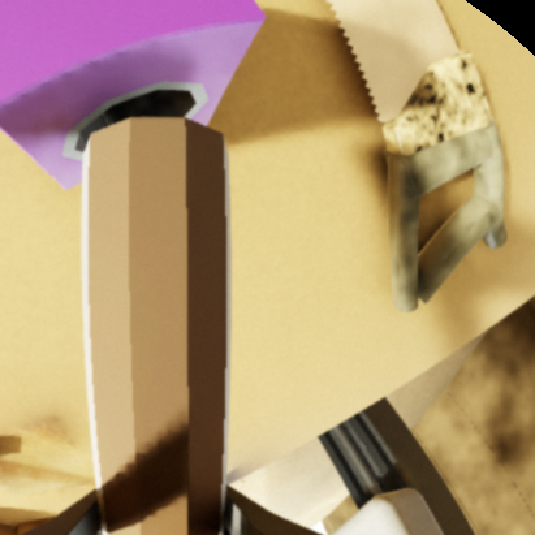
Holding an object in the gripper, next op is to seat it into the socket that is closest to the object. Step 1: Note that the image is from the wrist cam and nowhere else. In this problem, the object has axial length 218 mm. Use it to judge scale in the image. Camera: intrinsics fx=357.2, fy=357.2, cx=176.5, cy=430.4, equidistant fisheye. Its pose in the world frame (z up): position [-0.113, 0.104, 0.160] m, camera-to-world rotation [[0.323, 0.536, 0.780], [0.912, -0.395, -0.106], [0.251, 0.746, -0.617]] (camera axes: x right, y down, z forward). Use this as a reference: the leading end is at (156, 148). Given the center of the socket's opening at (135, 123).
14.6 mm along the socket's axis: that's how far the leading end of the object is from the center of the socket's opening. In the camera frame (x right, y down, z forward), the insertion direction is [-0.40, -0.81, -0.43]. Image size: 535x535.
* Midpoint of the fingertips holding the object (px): (162, 502)
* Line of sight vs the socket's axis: 68°
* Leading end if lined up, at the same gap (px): (156, 162)
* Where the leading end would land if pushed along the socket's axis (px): (132, 104)

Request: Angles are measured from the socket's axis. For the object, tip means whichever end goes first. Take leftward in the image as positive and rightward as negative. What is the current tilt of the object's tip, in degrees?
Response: -22°

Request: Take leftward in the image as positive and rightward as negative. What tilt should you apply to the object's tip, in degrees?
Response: 22°

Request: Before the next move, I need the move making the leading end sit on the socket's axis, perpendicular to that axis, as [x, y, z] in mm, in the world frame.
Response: [6.1, 0.5, -12.7]

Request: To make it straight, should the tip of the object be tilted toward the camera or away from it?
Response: The tip should be tilted 12° toward the camera.

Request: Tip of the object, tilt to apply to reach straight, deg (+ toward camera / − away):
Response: 12°

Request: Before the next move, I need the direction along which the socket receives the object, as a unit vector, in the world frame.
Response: [-0.90, 0.00, -0.44]

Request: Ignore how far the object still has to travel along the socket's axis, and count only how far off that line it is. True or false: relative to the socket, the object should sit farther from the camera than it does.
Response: True

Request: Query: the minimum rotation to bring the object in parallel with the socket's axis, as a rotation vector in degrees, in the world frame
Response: [-10, 7, 21]

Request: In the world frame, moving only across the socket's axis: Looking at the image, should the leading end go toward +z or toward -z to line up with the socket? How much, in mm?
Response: 12.7 mm -z
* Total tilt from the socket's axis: 25°
